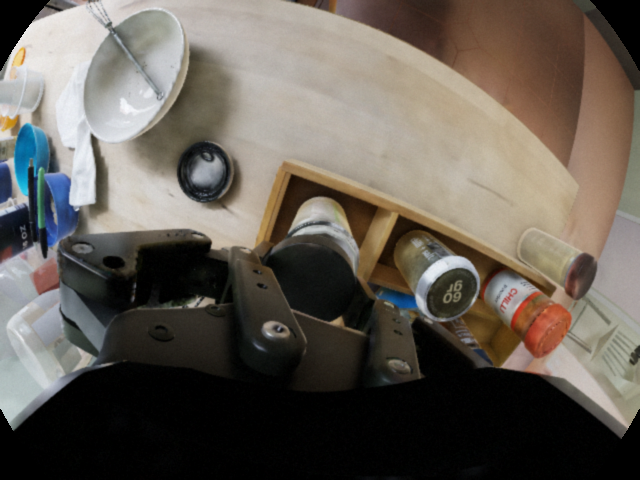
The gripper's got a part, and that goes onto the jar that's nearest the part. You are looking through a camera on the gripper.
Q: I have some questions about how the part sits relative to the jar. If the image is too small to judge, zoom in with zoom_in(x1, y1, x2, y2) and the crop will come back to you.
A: zoom_in(220, 180, 420, 380)
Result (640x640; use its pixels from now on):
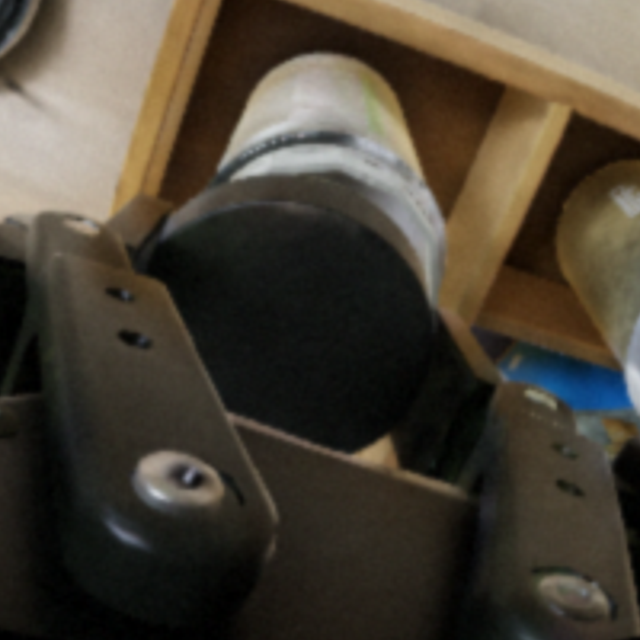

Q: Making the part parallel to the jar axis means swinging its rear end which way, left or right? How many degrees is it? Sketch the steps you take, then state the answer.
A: Leading end at (282, 312)
10 mm back along its center line: (279, 342)
If it were straight, that would be at (279, 341)
The difference has a component of 0.3 px left
At about 6.28 px/mm, that's 0.3 / 6.28 = 0.0 mm
Its rear end leans asin(0.0 / 10) = 0° that way
Answer: 0°

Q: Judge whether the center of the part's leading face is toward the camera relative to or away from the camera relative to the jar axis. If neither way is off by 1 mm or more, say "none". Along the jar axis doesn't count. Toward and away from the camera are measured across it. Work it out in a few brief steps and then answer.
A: Leading end at (282, 312), jar at (315, 281)
Gap along the axis ≈ 5.0 mm
Pushed straight on, it lands at (284, 299)
Its miss has a component of 19.9 px away from the camera
Scale that way ≈ 5.11 px/mm
Offset = 19.9 / 5.11 = 3.9 mm
Answer: away
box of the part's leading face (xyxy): [139, 172, 429, 430]
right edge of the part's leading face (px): (428, 323)
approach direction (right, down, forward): [0.01, -0.33, 0.94]
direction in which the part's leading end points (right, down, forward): [0.02, -0.34, 0.94]
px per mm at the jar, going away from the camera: 5.2
